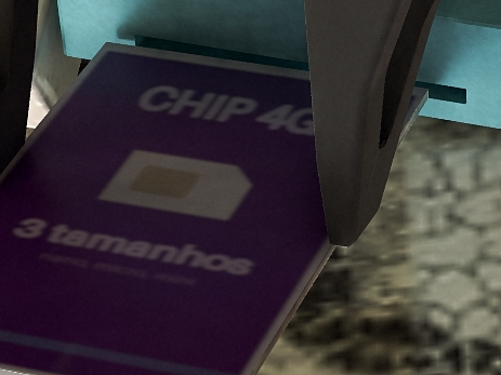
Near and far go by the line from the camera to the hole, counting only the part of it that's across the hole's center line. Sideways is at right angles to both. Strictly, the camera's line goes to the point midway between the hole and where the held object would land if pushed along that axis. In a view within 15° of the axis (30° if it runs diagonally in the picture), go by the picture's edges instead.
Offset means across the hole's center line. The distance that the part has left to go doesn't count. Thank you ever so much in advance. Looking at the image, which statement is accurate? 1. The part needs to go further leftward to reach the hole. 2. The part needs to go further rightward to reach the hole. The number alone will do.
2

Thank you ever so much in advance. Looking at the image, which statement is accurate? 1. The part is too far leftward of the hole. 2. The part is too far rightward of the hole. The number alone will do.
1

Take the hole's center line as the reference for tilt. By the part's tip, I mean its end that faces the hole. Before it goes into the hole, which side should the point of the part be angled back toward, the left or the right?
It should be angled back toward the left.

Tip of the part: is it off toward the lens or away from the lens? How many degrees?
Away from the lens, 6°
